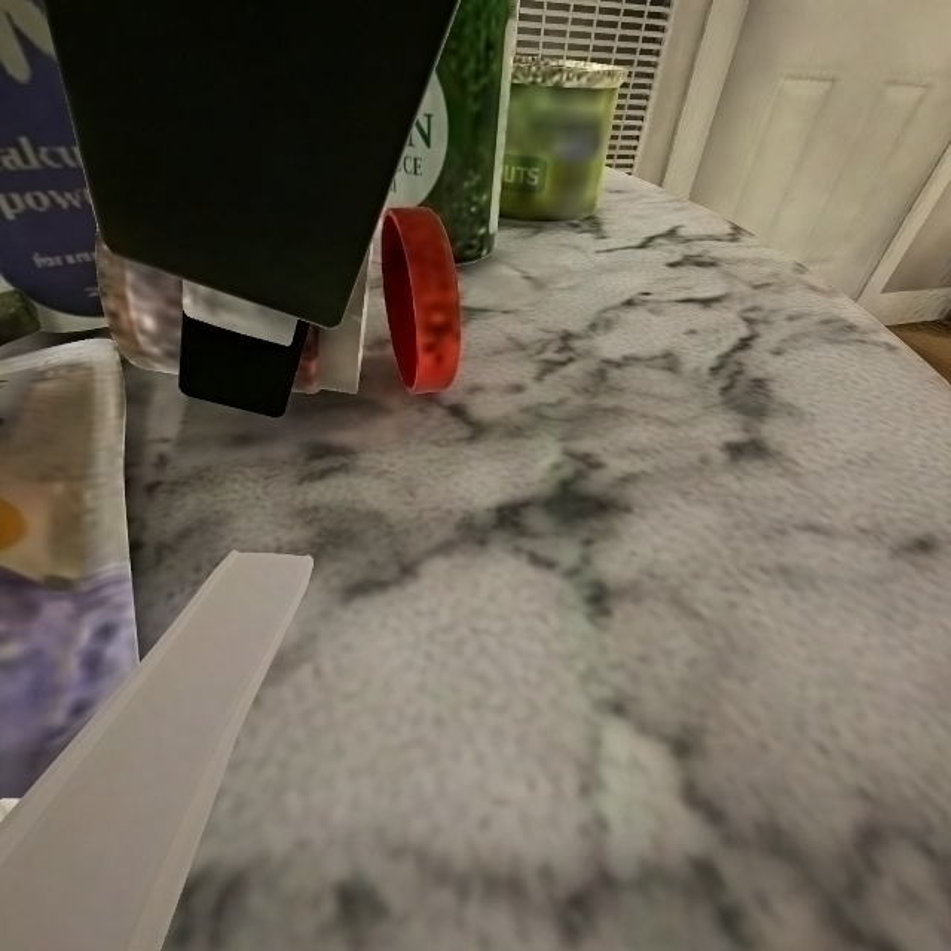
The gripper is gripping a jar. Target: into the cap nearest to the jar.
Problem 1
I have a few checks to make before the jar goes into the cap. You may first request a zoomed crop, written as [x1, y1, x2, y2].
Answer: [140, 80, 540, 480]
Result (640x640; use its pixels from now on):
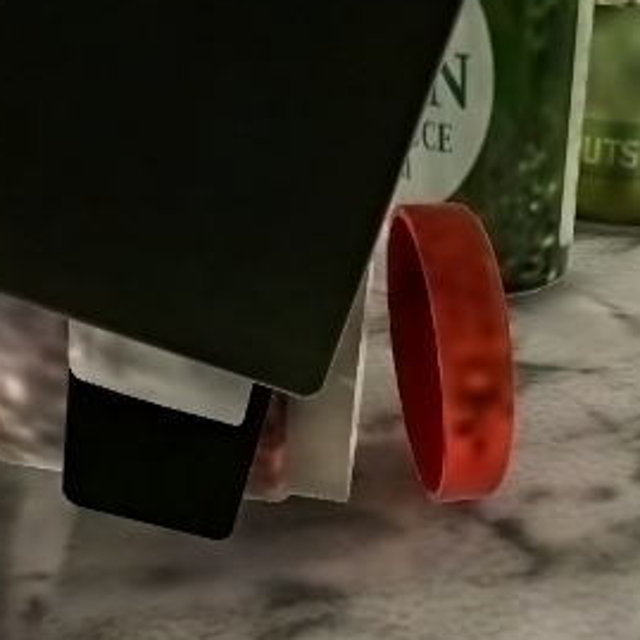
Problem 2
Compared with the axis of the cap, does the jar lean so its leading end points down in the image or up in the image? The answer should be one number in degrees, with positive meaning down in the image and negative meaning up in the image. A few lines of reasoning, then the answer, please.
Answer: Leading end at (361, 372)
30 mm back along its center line: (151, 334)
If it were straight, that would be at (152, 391)
The difference has a component of 57.7 px up in the image
At about 7.45 px/mm, that's 57.7 / 7.45 = 7.7 mm
Its back end leans asin(7.7 / 30) = 15° that way, so its leading end points down in the image
Answer: 15
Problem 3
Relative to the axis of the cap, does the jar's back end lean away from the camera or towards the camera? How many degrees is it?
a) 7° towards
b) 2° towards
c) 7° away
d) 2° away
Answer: c
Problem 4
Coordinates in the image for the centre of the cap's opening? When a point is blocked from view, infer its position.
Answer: (414, 363)
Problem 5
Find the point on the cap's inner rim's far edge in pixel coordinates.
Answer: (395, 365)
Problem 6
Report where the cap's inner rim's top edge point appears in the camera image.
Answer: (395, 216)
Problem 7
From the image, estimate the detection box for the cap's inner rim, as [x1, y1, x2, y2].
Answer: [388, 216, 444, 493]
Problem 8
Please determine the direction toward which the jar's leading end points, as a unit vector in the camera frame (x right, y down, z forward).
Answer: [0.97, 0.11, 0.23]
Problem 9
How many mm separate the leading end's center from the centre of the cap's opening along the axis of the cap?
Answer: 8.3 mm
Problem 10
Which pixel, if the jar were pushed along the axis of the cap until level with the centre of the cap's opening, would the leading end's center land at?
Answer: (414, 367)
